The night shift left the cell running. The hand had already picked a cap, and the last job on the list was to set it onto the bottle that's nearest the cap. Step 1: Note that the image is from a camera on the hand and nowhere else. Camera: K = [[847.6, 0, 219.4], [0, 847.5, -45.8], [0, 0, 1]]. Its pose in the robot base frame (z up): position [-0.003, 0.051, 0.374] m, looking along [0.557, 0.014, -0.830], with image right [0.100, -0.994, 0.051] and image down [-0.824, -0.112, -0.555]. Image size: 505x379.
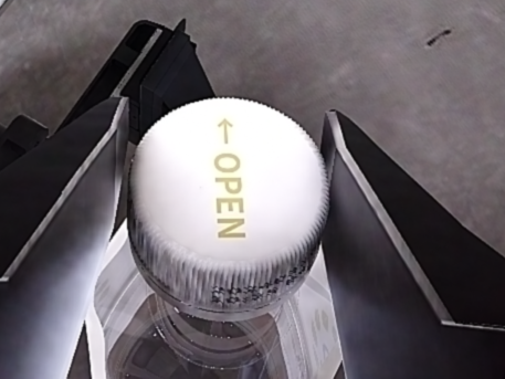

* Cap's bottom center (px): [223, 228]
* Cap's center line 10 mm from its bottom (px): [227, 194]
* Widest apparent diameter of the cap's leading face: 190 px
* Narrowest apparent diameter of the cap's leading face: 172 px
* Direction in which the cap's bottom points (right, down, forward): [-0.07, 0.74, 0.67]
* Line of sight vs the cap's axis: 30°

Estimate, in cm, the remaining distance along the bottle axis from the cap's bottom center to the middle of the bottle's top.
Hard to tell from nearly end-on: about 2.30 to 4.10 cm. A look from the side would help.
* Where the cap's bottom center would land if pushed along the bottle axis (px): [214, 276]

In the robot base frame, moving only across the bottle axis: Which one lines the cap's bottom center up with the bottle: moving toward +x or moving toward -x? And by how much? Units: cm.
0.17 cm +x

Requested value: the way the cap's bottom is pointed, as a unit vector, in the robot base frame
[-0.24, -0.01, -0.97]

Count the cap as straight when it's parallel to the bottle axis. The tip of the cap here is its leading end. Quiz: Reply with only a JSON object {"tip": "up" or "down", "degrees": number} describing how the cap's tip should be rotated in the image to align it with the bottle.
{"tip": "up", "degrees": 14}

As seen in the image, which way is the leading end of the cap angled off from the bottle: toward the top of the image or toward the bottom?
bottom

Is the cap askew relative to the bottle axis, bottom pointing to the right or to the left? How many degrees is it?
1° left

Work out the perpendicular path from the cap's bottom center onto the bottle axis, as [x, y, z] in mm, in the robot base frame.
[1.7, -2.3, 0.0]

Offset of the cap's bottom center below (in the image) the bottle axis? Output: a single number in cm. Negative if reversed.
0.15

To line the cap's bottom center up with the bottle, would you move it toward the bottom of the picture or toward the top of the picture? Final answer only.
Up

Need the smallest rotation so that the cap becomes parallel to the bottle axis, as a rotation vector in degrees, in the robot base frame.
[0, -14, 0]

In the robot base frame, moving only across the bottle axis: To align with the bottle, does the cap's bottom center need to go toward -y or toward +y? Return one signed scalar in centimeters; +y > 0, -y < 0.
-0.23
